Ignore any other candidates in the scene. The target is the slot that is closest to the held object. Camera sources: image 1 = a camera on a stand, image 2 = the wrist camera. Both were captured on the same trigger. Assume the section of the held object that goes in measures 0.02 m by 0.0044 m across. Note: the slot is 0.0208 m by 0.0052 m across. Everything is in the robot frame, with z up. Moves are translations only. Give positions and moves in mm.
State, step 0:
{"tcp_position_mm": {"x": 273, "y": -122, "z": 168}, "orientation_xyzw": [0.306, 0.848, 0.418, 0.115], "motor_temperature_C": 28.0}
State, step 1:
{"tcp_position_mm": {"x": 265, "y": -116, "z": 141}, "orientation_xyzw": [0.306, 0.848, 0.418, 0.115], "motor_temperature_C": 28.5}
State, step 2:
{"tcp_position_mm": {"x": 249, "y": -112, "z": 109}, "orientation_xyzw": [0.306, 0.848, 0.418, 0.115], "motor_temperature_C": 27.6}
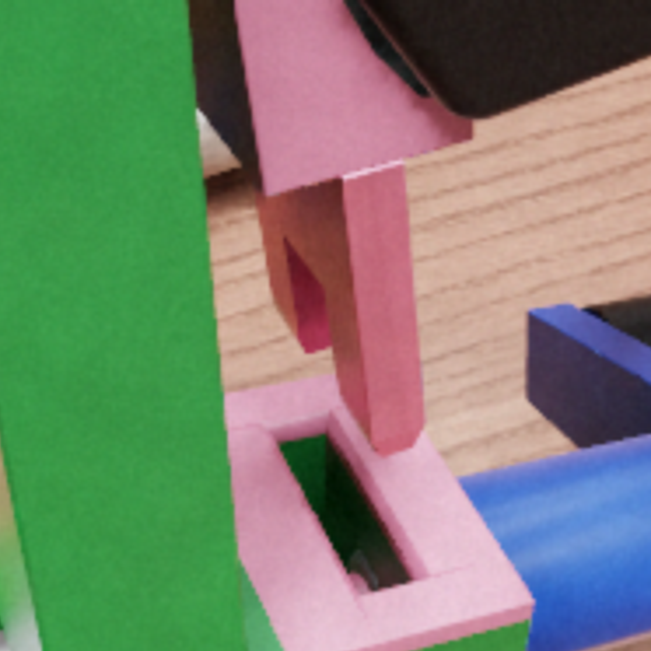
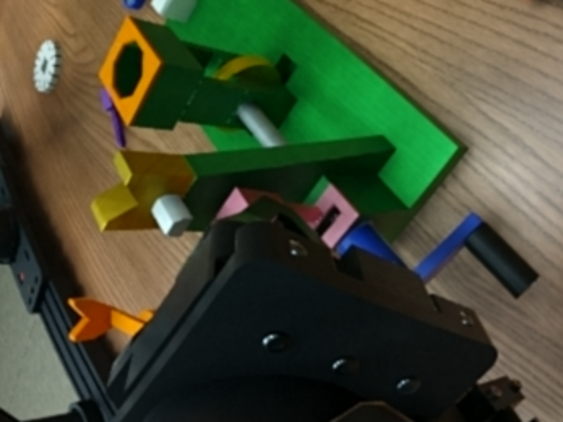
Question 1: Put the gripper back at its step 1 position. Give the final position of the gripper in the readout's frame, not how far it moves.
{"x": 265, "y": -116, "z": 141}
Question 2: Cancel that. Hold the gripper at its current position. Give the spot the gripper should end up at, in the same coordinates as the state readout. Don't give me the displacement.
{"x": 249, "y": -112, "z": 109}
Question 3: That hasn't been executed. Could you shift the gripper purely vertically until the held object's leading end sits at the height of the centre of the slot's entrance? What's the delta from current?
{"x": 0, "y": 0, "z": -11}
